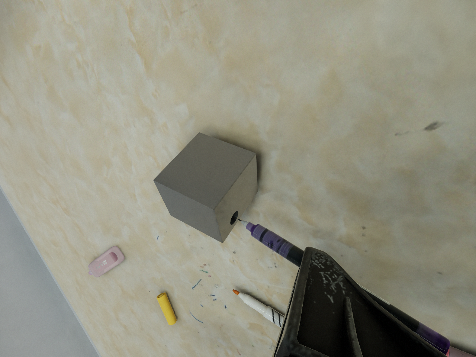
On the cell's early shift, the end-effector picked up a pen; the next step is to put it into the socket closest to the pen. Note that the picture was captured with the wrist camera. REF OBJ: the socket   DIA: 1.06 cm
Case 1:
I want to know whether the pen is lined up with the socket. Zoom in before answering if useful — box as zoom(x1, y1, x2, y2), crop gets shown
zoom(190, 170, 290, 270)
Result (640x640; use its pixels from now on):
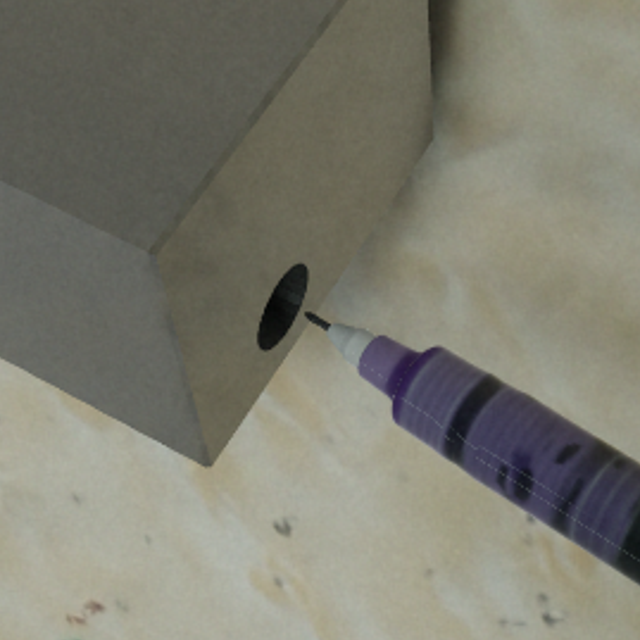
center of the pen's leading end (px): (305, 313)

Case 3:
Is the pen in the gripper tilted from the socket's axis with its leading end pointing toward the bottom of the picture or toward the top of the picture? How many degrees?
6° up

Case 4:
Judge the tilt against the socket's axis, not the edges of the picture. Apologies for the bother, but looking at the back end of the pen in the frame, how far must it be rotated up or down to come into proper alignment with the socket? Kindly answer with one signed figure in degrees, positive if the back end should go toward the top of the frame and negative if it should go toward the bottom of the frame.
+6°
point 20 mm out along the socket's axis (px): (443, 384)
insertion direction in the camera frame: [-0.85, -0.36, 0.38]
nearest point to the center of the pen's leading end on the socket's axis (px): (326, 327)
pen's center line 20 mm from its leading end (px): (459, 409)
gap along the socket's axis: 5.5 mm
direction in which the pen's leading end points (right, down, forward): [-0.77, -0.41, 0.49]

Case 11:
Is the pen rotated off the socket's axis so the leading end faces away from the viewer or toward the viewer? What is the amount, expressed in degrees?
6° away

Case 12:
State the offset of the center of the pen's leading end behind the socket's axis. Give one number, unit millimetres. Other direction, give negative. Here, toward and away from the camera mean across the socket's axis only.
-8.4
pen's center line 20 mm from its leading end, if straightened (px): (474, 395)
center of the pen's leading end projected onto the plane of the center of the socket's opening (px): (261, 291)
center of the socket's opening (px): (283, 307)
